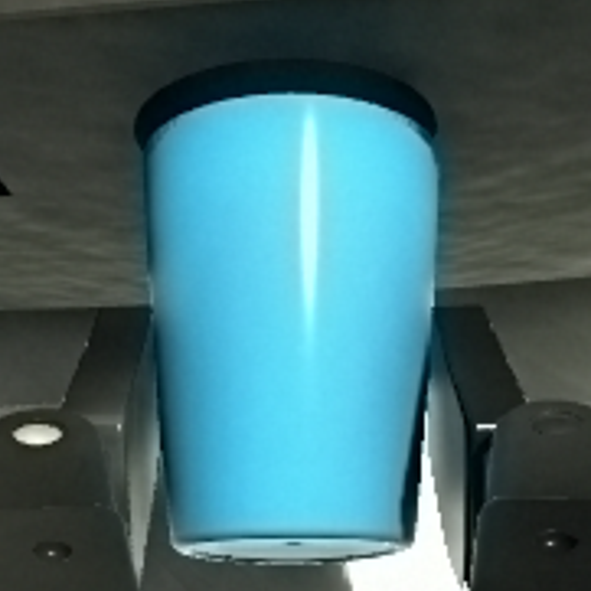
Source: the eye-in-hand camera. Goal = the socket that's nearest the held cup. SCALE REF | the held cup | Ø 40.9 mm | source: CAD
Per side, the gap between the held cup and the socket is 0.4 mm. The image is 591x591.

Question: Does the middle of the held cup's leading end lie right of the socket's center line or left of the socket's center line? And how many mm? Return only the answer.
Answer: right, 0.7 mm
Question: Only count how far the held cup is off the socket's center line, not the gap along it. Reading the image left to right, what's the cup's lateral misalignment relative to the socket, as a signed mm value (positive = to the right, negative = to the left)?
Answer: +0.7 mm
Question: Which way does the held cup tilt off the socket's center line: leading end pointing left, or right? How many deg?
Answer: right, 1°
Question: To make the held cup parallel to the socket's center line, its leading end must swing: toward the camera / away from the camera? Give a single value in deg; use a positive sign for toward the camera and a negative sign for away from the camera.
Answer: -1
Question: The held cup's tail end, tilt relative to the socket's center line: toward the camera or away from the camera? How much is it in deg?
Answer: away, 1°
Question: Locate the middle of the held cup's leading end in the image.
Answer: (291, 160)
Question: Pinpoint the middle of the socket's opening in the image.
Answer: (285, 134)
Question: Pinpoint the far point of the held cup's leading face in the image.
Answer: (291, 216)
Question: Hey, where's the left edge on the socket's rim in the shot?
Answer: (134, 136)
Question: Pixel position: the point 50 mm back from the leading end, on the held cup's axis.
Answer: (293, 523)
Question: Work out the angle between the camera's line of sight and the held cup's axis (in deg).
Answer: 65°
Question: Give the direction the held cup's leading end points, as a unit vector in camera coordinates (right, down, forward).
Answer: [-0.01, -0.86, 0.51]
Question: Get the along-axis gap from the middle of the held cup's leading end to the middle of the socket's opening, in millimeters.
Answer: 2.9 mm
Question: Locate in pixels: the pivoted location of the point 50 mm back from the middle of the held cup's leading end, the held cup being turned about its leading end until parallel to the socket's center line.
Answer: (297, 522)
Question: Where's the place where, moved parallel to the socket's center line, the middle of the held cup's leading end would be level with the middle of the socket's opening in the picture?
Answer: (290, 142)
